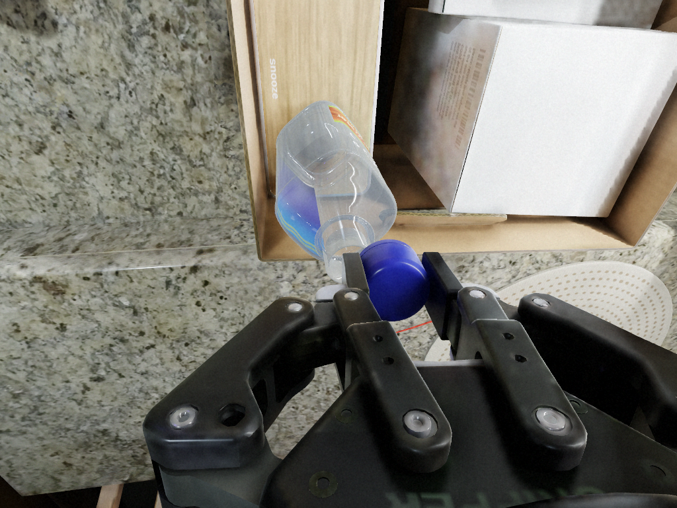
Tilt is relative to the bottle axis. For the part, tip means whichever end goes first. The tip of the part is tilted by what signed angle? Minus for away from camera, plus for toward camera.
-12°
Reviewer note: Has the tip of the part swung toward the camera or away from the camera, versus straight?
The tip has swung 12° away from the camera.
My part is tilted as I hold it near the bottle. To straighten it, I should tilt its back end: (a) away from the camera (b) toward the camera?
a
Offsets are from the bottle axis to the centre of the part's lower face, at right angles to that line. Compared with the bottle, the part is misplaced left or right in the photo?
Right
